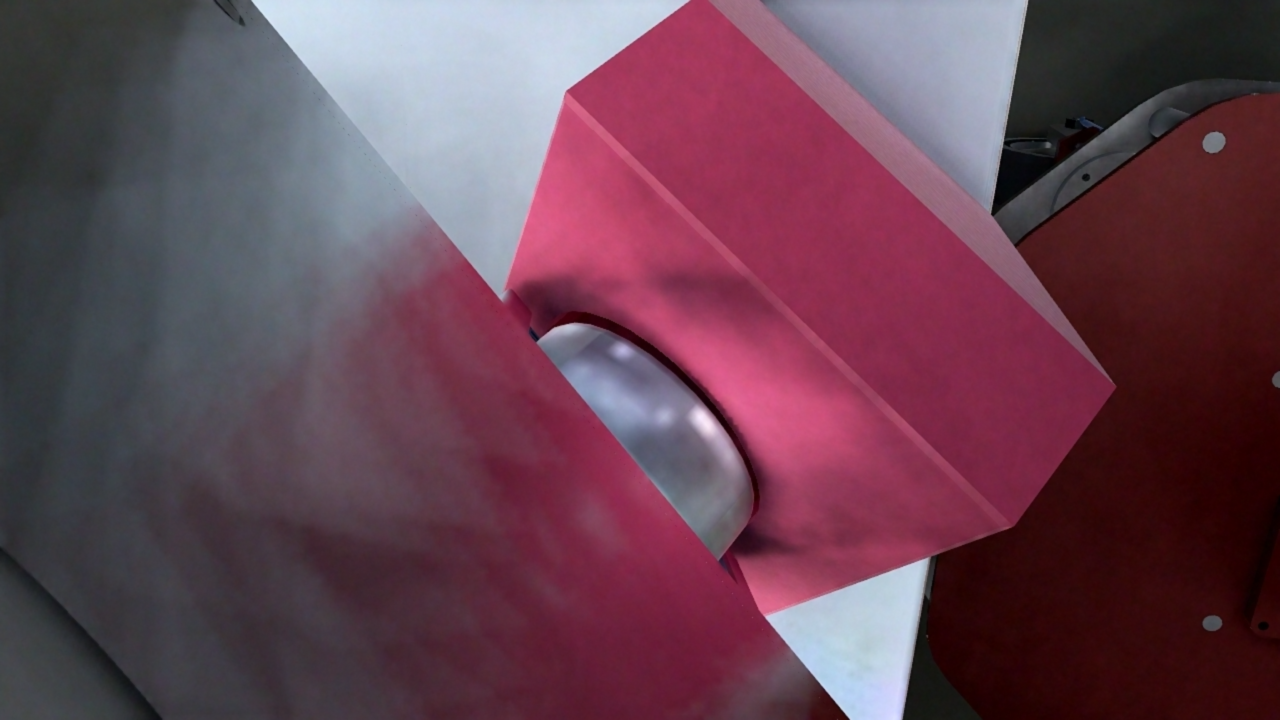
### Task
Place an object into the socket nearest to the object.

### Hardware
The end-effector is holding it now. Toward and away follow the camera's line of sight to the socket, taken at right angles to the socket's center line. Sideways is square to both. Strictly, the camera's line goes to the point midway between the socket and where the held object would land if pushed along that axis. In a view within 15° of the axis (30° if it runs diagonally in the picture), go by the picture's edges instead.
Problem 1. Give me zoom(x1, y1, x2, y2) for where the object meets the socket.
zoom(370, 230, 790, 650)
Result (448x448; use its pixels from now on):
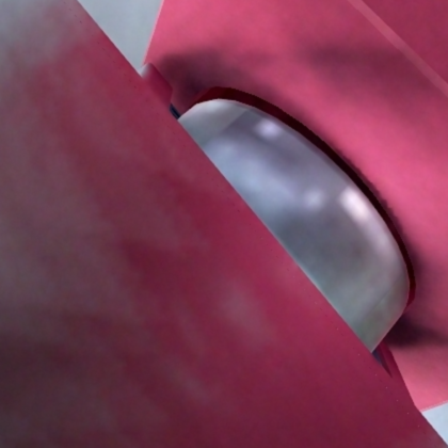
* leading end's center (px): (297, 208)
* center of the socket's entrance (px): (295, 207)
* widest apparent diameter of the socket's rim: 303 px
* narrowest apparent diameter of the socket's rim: 119 px
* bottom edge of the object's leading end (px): (401, 310)
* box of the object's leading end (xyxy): [192, 94, 414, 314]
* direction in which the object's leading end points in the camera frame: [0.65, -0.63, 0.42]
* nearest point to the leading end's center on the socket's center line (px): (290, 211)
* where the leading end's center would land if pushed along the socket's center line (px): (302, 203)
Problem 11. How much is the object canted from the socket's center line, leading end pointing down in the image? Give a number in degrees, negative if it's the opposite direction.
-1.0
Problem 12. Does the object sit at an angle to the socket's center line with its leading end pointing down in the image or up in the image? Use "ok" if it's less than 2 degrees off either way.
ok
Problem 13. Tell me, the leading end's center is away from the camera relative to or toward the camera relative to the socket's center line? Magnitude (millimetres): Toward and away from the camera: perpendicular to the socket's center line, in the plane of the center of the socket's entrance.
toward, 3.0 mm
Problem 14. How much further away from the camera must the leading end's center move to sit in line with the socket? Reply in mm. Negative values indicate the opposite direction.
3.0
